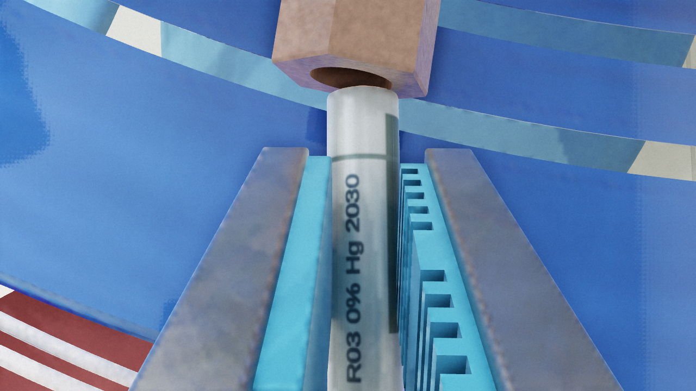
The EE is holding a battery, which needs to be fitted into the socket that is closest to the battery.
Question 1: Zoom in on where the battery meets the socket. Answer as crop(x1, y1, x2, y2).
crop(240, 0, 610, 370)
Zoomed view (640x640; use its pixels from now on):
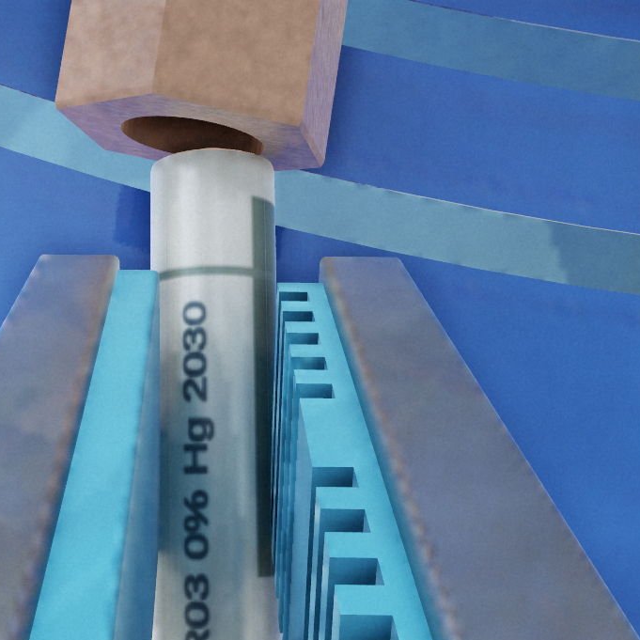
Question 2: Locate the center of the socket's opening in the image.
[192, 139]
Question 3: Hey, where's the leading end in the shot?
[212, 153]
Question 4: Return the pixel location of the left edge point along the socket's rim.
[120, 127]
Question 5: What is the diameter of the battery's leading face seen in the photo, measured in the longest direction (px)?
121
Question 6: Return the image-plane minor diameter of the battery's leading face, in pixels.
39
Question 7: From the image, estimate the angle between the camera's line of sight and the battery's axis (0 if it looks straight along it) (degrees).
71.7
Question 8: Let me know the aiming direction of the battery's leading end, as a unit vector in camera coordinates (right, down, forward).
[-0.01, -0.99, 0.15]
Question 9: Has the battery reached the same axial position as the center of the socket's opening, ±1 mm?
yes
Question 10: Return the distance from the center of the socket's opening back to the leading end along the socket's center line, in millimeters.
1
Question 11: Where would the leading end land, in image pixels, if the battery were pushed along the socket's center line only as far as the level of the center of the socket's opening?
[212, 147]
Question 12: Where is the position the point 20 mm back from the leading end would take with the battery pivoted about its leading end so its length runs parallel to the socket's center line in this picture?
[175, 390]
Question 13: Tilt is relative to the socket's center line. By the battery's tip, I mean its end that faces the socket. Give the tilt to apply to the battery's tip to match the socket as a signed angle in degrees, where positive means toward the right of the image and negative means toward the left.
+9.0°
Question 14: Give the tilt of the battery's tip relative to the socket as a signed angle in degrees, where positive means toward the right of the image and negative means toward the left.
-9.0°
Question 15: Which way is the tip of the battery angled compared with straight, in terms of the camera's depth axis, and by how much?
Away from the camera, 4.4°
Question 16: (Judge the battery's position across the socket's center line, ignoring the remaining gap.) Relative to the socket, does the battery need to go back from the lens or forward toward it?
Forward toward the lens, 2 mm.
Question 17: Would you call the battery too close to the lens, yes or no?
No
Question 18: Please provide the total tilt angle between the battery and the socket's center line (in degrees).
10.0
